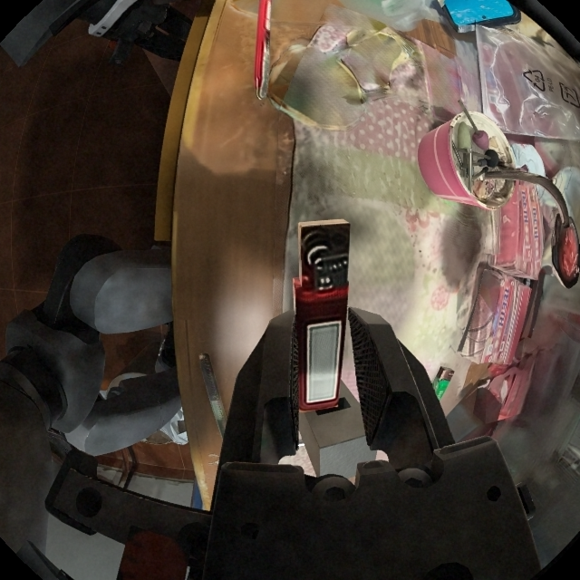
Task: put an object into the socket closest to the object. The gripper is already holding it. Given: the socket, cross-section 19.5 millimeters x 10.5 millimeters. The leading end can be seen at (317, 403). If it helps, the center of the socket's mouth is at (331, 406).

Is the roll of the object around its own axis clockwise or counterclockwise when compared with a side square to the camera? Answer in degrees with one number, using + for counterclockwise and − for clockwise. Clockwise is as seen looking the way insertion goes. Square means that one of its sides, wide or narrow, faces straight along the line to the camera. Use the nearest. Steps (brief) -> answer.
Across its leading end, its midline runs from (298, 405) to (336, 401)
Square to the camera, that would run from (298, 403) to (336, 403)
So it's rolled about 10° counterclockwise
So: +10
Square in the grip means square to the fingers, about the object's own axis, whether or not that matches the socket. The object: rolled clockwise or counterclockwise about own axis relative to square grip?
counterclockwise
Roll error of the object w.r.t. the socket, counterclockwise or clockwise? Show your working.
Across its leading end, its midline runs from (298, 405) to (336, 401)
Matched to the socket, that would run from (299, 407) to (335, 399)
So it's rolled about 8° clockwise
So: clockwise
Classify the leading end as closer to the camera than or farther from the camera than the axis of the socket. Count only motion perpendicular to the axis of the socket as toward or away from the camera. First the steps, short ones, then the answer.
Leading end at (317, 403), socket at (331, 406)
Gap along the axis ≈ 10.9 mm
Pushed straight in, it lands at (318, 419)
Its miss has a component of 13.0 px closer to the camera
Scale that way ≈ 1.18 px/mm
Offset = 13.0 / 1.18 = 11.0 mm
So: closer
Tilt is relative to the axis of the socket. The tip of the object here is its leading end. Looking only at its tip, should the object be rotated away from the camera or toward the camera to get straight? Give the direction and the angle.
Toward the camera, 12°
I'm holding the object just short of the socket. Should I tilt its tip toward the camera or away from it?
Toward the camera.
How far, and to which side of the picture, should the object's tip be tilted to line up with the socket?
3° to the right
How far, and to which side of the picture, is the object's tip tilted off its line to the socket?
3° to the left
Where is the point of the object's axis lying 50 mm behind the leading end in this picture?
(318, 319)
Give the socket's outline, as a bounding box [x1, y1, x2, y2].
[311, 396, 351, 415]
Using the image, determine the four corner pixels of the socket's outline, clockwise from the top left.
(311, 404), (344, 396), (351, 407), (317, 415)
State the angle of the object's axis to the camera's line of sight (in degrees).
39°
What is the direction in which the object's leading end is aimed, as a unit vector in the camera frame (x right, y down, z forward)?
[0.06, 0.90, 0.43]
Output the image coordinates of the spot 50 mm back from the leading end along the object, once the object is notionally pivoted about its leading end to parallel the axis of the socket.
(312, 308)
